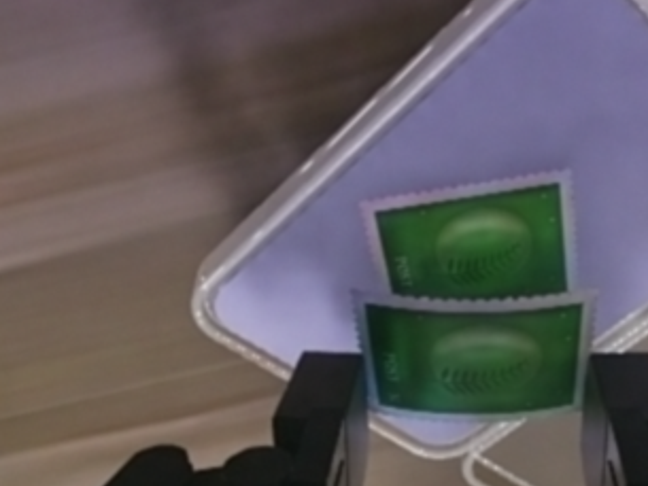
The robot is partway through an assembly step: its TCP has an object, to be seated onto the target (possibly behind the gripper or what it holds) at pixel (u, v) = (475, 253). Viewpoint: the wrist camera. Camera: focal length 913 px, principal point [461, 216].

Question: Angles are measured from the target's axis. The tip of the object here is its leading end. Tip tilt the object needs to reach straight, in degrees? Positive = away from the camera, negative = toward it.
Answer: +5°
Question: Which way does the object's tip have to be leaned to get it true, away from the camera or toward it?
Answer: Away
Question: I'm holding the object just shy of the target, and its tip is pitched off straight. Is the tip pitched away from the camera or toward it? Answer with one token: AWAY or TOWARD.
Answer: TOWARD
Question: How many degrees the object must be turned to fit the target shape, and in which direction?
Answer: 5° counterclockwise
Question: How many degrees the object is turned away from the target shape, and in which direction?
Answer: 5° clockwise
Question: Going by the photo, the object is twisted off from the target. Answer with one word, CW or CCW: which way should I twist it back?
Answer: CCW
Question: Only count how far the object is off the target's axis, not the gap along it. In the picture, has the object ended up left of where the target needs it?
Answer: Yes
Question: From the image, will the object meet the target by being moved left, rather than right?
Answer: No
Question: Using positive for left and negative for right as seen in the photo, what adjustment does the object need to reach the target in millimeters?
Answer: -2.2 mm
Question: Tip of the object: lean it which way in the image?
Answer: Left
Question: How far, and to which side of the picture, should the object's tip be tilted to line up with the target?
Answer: 7° to the left
